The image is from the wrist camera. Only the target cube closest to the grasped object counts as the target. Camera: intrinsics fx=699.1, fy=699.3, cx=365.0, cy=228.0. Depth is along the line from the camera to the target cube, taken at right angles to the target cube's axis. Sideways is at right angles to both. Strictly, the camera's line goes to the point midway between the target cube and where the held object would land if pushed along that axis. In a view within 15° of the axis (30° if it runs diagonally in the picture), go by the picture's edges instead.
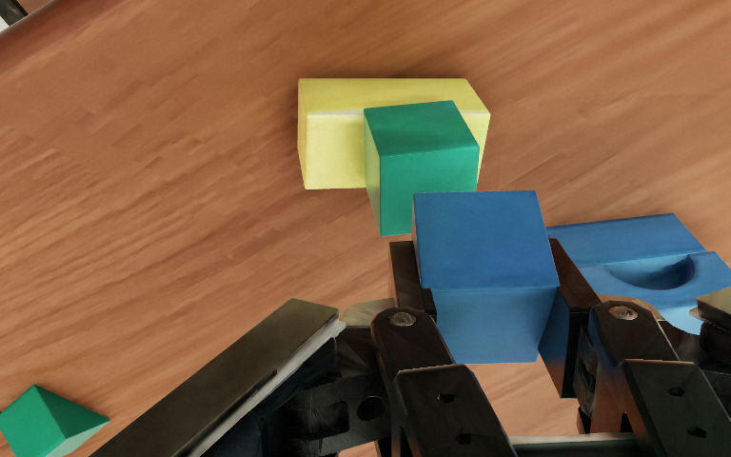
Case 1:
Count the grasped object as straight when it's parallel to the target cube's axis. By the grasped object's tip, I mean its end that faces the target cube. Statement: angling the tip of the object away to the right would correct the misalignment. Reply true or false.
false
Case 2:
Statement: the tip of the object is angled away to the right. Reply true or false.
true
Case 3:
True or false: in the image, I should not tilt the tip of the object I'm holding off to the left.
False
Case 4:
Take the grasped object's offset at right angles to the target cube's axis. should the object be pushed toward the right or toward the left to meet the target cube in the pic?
toward the left
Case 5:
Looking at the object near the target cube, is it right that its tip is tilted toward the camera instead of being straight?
Yes
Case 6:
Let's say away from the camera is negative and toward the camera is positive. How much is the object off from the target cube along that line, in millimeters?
+7.4 mm
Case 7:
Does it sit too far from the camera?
No.
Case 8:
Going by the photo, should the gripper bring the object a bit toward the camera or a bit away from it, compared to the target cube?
A bit away from the camera, 7.4 mm.
